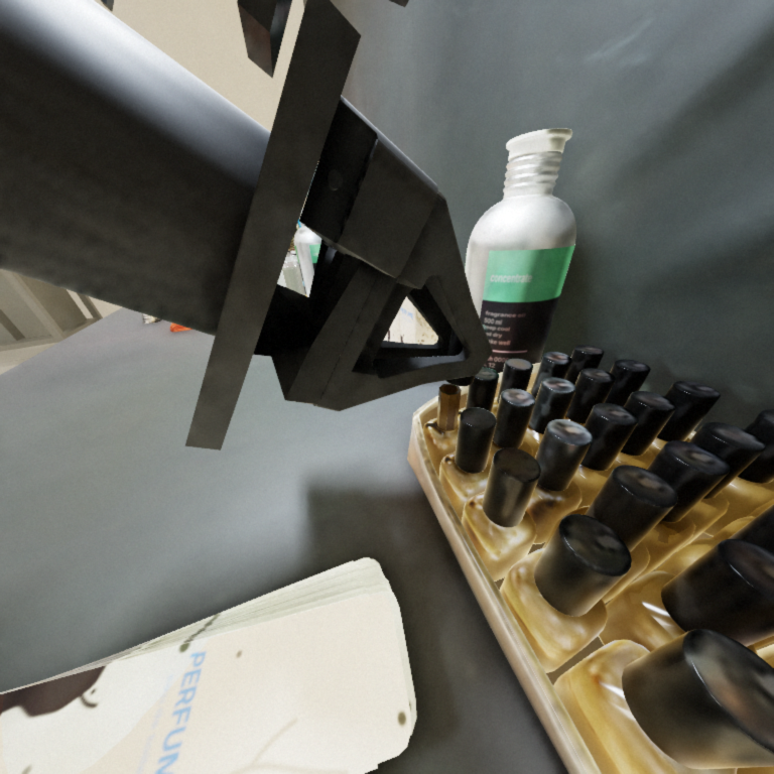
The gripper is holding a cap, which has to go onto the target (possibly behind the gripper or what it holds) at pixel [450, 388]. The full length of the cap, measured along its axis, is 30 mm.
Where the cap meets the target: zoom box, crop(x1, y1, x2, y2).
crop(400, 320, 510, 430)
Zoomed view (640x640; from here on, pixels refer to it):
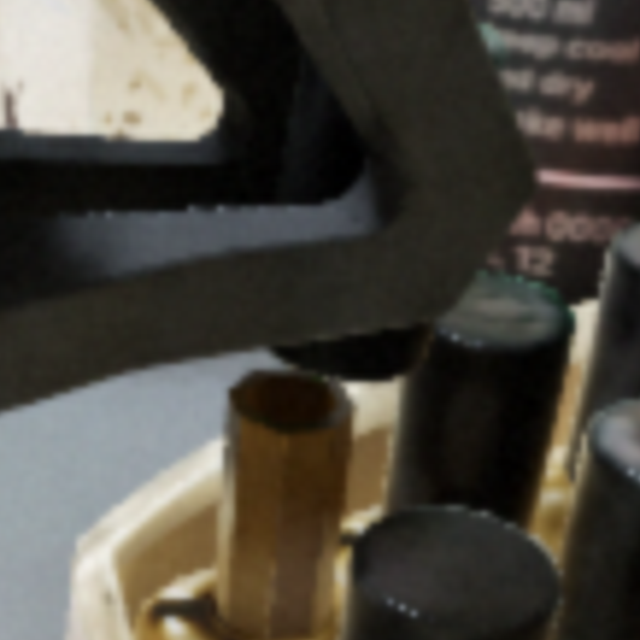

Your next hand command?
Tilt the cap's rear end 5° left and 2° towards the camera, pivoting on its lower end. Move the cap 3.7 mm left. Then slide it straight on.

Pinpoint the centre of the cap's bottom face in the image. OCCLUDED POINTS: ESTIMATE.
(337, 342)

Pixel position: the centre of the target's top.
(290, 398)

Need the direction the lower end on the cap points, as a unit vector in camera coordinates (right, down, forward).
[-0.05, 0.85, 0.53]

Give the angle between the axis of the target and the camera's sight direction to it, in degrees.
57°

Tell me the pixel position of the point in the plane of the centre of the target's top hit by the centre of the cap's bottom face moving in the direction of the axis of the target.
(330, 403)
